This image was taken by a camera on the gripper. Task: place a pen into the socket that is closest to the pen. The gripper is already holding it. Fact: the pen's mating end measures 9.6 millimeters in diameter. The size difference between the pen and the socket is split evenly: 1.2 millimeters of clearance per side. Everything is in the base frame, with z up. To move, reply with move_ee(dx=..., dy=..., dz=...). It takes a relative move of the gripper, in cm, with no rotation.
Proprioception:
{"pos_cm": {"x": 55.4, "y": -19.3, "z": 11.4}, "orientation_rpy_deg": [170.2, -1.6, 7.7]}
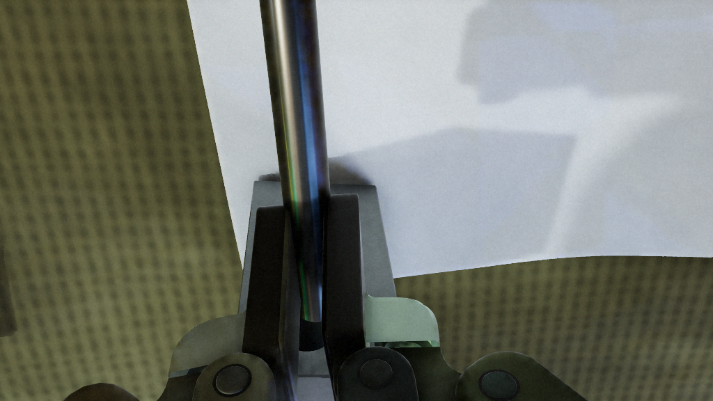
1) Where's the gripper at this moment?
{"x": 55.4, "y": -19.3, "z": 11.4}
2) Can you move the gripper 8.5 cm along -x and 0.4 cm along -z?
move_ee(dx=-8.5, dy=0.0, dz=-0.4)
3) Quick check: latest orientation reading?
[170.2, -1.6, 7.7]
